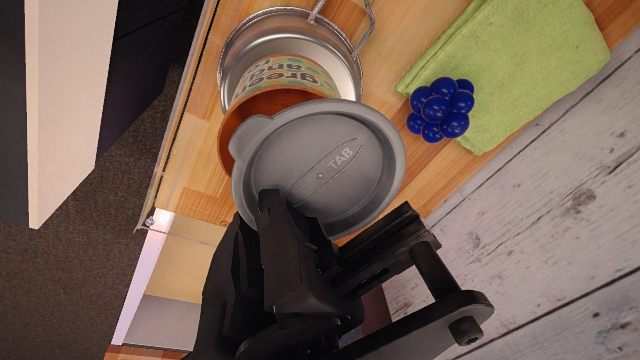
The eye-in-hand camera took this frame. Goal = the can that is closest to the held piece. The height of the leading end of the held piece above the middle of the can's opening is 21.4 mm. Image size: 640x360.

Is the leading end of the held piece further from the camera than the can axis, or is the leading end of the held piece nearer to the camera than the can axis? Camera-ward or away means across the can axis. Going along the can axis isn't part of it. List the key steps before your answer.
Leading end at (319, 175), can at (289, 154)
Gap along the axis ≈ 21.4 mm
Pushed straight in, it lands at (315, 146)
Its miss has a component of 6.0 px nearer to the camera
Scale that way ≈ 1.87 px/mm
Offset = 6.0 / 1.87 = 3.2 mm
So: Nearer
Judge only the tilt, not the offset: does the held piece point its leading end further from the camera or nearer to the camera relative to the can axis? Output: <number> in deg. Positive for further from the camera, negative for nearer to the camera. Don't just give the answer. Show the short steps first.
If it were straight, the held piece would be seen about 38° from end-on
It's seen about 38° from end-on
Its rear end leans 38 - 38 = 0°
So: 0
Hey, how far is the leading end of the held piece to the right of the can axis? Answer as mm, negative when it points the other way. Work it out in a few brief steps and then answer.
Leading end at (319, 175), can at (289, 154)
Gap along the axis ≈ 21.4 mm
Pushed straight in, it lands at (315, 146)
Its miss has a component of 26.7 px to the right
Scale that way ≈ 2.21 px/mm
Offset = 26.7 / 2.21 = 12.1 mm
So: 12.1
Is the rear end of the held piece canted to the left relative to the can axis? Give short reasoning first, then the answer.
Leading end at (319, 175)
10 mm back along its center line: (325, 191)
If it were straight, that would be at (322, 192)
The difference has a component of 3.6 px to the right
At about 2.75 px/mm, that's 3.6 / 2.75 = 1.3 mm
Its rear end leans asin(1.3 / 10) = 7° that way, so its leading end points to the left
So: No
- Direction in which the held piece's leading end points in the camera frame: [-0.22, -0.59, 0.78]
